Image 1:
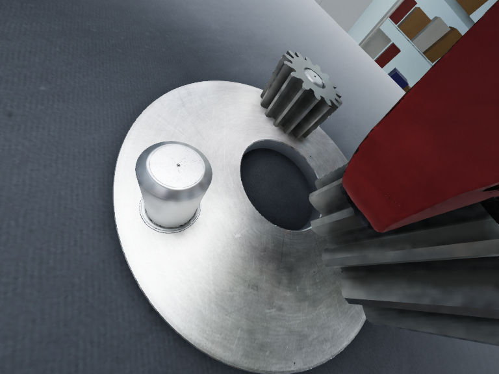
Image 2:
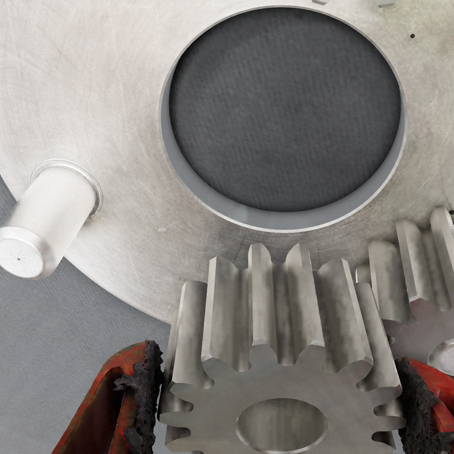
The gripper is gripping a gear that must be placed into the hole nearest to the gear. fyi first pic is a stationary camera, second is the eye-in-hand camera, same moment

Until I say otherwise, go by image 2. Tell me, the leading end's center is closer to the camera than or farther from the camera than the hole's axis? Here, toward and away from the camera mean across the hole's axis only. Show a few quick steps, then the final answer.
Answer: Image 2: leading end at [274, 322], hole at [278, 134]
Image 1: leading end at [355, 236], hole at [286, 180]
Let g be the gap along the axis, d the offset away from image 2's camera, and s the offset to the right in image 2
s ≈ 4.2 mm
In image 2 it looks 38.5 mm out along the axis: 0.46 g + 0.89 d - 0.04 s = 38.5
In image 1 it looks 6.4 mm out along the axis: 0.75 g - 0.42 d + 0.51 s = 6.4
Solving: g = 23.3 mm, d = 31.4 mm
Answer: Farther

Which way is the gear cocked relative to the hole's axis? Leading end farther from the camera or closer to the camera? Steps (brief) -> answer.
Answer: Leading end at [274, 322]
20 mm back along its center line: [279, 402]
If it were straight, that would be at [265, 405]
The difference has a component of 3.8 px closer to the camera
At about 3.31 px/mm, that's 3.8 / 3.31 = 1.1 mm
Its back end leans asin(1.1 / 20) = 3° that way, so its leading end points farther from the camera
Answer: Farther

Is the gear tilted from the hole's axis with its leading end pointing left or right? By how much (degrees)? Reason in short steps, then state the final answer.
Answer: Leading end at [274, 322]
20 mm back along its center line: [279, 402]
If it were straight, that would be at [265, 405]
The difference has a component of 13.4 px right
At about 5.63 px/mm, that's 13.4 / 5.63 = 2.4 mm
Its back end leans asin(2.4 / 20) = 7° that way, so its leading end points left
Answer: 7 deg left
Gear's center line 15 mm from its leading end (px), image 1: [417, 224]
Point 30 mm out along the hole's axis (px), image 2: [264, 218]
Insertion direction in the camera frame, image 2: [0.15, -0.60, 0.79]
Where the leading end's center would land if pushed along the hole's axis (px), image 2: [282, 251]
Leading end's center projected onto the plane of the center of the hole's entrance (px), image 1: [302, 245]

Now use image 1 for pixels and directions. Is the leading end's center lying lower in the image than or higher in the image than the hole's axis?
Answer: Lower

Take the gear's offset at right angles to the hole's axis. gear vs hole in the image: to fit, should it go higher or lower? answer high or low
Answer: high

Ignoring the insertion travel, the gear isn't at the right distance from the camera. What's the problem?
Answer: It's too close to the camera.

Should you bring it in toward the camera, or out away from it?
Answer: Out away from it
